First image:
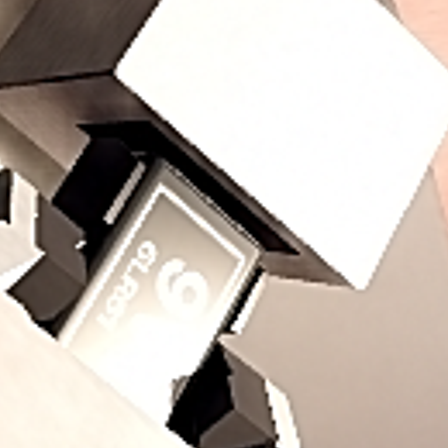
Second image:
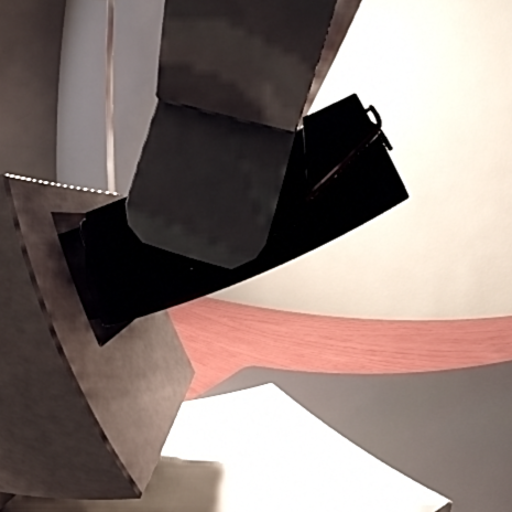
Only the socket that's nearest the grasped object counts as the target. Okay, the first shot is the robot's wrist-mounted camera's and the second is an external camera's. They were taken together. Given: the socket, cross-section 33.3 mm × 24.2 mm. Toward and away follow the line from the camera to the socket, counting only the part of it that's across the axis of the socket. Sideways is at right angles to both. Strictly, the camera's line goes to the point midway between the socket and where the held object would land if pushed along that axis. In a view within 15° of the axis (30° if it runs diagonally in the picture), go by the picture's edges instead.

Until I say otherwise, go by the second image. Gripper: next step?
Twist the grasped object 2° counterclockwise, as seen from its back end. Then push it straight in.
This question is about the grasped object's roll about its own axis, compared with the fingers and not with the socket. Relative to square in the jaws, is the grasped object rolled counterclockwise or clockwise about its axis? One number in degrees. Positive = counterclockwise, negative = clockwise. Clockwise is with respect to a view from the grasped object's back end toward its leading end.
-2
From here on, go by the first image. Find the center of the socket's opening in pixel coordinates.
[185, 187]
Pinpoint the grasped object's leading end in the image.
[184, 192]
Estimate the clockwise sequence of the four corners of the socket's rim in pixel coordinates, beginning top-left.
[75, 124], [148, 120], [302, 255], [217, 246]
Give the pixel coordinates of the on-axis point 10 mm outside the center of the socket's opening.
[152, 241]
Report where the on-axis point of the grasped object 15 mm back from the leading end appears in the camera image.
[135, 274]
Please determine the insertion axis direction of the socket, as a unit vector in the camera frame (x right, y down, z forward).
[0.53, -0.74, 0.42]
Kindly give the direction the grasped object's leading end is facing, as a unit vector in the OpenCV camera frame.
[0.52, -0.73, 0.44]
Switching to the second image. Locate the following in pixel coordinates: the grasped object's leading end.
[114, 268]
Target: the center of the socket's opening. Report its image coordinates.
[110, 268]
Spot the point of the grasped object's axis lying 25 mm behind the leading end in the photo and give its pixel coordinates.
[227, 225]
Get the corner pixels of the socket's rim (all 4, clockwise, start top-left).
[50, 211], [119, 213], [153, 303], [100, 348]
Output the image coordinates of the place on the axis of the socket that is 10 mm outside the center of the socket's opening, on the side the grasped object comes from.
[154, 254]
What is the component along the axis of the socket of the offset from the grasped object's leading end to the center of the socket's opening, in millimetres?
1
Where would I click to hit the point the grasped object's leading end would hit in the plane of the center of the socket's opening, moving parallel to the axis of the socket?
[111, 268]
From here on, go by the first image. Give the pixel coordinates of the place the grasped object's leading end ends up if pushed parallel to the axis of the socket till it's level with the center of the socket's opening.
[186, 189]
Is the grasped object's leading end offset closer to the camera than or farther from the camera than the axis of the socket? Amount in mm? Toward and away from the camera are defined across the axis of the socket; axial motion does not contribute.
0 mm
